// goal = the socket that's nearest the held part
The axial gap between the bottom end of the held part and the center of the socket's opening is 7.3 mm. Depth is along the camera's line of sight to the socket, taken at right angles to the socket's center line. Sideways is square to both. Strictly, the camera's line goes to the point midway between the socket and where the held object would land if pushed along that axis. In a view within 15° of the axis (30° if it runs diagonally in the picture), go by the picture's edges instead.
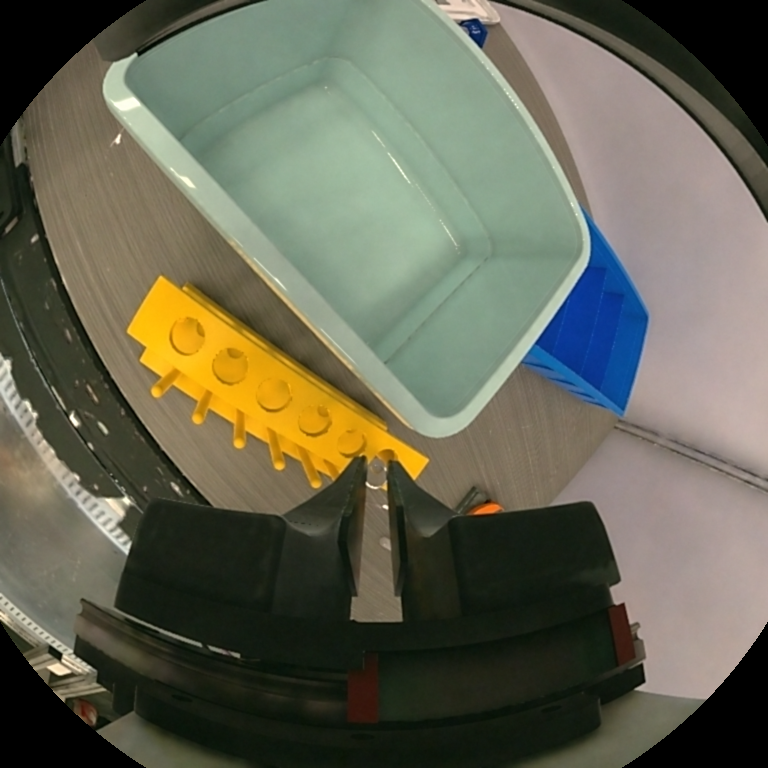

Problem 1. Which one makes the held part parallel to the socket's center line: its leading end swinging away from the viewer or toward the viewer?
toward
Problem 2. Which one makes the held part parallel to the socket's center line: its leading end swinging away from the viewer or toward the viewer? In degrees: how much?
35 deg toward
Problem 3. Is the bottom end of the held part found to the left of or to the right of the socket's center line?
left
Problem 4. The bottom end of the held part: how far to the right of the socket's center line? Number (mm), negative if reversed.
-6
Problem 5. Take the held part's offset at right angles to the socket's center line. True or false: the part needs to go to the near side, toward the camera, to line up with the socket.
False
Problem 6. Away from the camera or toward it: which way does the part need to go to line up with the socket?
away
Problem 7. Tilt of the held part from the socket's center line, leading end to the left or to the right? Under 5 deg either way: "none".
none
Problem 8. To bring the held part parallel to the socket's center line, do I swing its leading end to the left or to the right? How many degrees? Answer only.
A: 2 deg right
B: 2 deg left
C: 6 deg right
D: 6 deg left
B
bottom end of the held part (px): [377, 466]
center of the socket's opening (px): [385, 462]
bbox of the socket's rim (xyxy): [371, 449, 398, 475]
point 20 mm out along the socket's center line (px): [397, 475]
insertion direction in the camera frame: [-0.41, -0.23, 0.88]
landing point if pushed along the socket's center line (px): [373, 461]
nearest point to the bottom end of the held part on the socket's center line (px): [389, 466]
